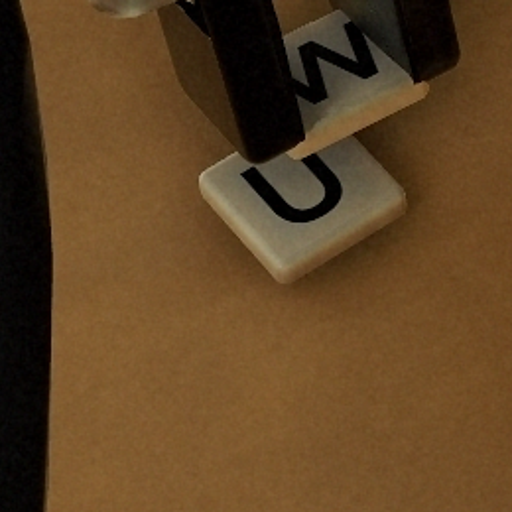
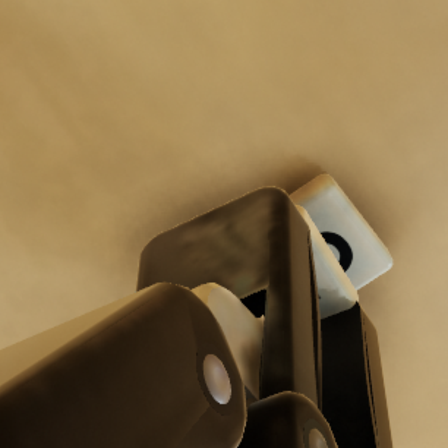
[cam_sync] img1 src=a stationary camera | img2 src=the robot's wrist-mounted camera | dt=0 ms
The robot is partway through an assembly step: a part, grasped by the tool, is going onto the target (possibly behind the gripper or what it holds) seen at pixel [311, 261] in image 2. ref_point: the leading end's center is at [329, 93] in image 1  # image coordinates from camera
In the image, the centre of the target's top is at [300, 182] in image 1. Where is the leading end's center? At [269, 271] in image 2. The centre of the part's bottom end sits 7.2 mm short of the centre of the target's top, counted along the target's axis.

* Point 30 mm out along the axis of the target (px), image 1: [275, 19]
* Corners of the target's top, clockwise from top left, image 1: [192, 172], [321, 96], [410, 192], [279, 272]
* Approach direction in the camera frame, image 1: [0.12, 0.57, 0.81]
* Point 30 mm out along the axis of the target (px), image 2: [364, 399]
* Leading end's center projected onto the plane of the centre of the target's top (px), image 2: [260, 242]
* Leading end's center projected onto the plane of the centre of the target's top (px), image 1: [334, 131]
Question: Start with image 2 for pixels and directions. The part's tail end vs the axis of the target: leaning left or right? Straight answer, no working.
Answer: Left
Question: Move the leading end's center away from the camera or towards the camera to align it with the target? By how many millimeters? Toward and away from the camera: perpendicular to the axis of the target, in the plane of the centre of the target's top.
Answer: Away, 6.2 mm
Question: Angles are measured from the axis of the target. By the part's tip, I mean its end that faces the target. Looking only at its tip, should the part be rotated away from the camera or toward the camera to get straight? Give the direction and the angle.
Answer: Away from the camera, 4°
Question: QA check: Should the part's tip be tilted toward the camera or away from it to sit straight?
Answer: The tip should be tilted 4° away from the camera.
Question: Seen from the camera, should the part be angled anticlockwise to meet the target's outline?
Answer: Yes
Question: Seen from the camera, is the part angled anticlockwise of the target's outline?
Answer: No
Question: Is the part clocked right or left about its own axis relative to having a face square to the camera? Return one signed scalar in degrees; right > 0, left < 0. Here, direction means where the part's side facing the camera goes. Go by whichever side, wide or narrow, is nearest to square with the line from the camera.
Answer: -30
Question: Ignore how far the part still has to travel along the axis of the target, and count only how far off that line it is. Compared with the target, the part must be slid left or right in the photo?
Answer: Right
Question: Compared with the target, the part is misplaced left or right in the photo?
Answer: Left
